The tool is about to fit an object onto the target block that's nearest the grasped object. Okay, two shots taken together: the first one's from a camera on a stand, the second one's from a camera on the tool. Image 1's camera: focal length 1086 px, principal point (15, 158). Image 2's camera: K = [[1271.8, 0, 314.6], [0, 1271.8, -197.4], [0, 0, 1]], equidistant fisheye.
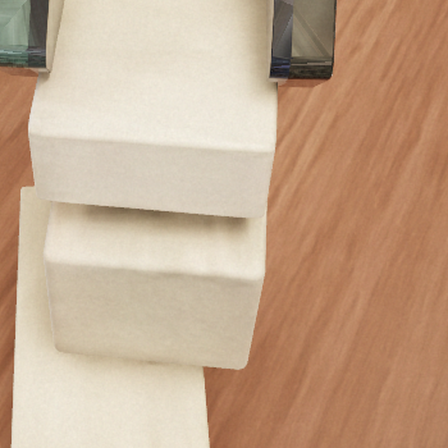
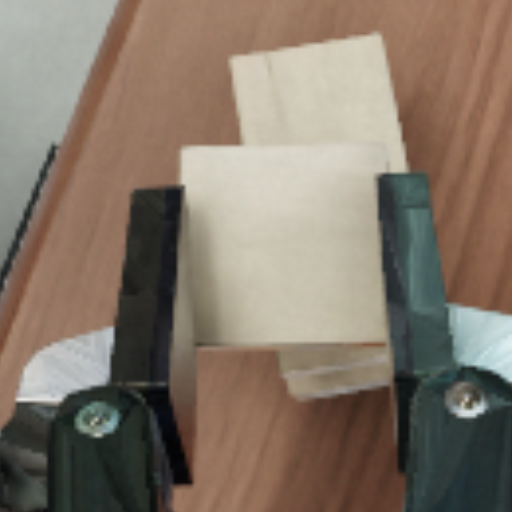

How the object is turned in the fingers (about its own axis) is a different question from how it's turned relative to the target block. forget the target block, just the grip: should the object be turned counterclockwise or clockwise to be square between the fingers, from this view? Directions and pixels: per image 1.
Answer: counterclockwise

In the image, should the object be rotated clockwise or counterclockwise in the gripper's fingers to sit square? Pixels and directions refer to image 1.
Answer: counterclockwise

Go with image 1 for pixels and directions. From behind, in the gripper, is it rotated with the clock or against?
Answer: with

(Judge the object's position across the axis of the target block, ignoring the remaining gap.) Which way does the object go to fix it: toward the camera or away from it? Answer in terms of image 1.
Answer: Toward the camera, 3.8 mm.
